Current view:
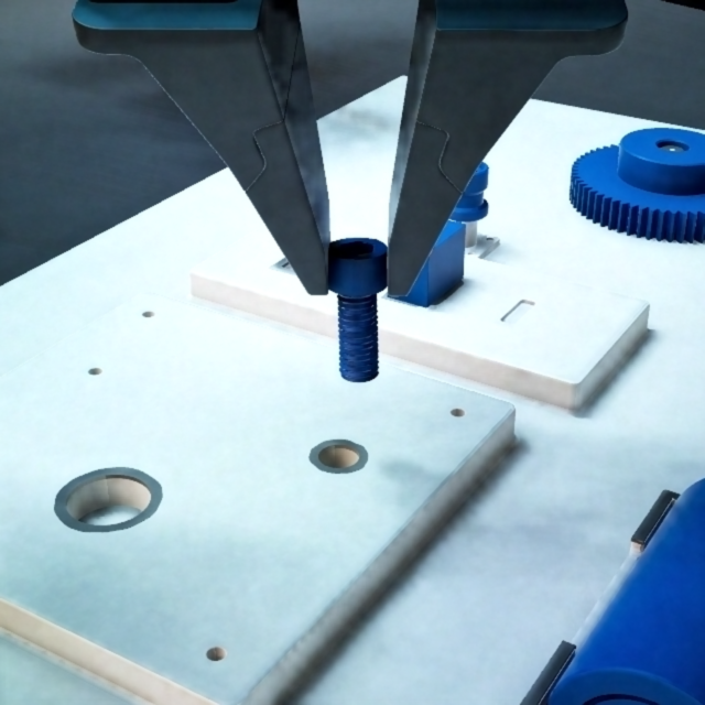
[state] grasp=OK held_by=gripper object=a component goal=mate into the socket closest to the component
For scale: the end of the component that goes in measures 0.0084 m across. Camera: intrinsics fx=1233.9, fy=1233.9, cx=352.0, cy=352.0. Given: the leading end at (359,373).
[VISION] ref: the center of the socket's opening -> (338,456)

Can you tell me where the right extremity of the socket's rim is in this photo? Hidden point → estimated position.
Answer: (359,456)
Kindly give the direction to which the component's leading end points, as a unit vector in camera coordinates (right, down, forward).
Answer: [0.02, 0.90, 0.43]
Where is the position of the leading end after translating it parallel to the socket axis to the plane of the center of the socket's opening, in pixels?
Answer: (359,448)
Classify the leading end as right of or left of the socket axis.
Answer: Right
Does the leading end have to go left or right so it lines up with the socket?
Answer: Left
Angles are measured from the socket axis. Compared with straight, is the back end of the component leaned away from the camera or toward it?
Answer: Away from the camera
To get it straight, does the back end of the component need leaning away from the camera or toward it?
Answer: Toward the camera
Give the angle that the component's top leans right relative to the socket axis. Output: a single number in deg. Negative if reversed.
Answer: -1
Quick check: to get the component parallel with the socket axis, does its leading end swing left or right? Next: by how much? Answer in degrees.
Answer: 1° left
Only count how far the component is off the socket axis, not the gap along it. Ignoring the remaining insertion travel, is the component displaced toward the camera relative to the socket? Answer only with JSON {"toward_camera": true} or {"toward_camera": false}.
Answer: {"toward_camera": false}
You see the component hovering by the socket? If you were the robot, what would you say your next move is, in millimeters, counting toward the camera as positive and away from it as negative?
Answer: +3 mm
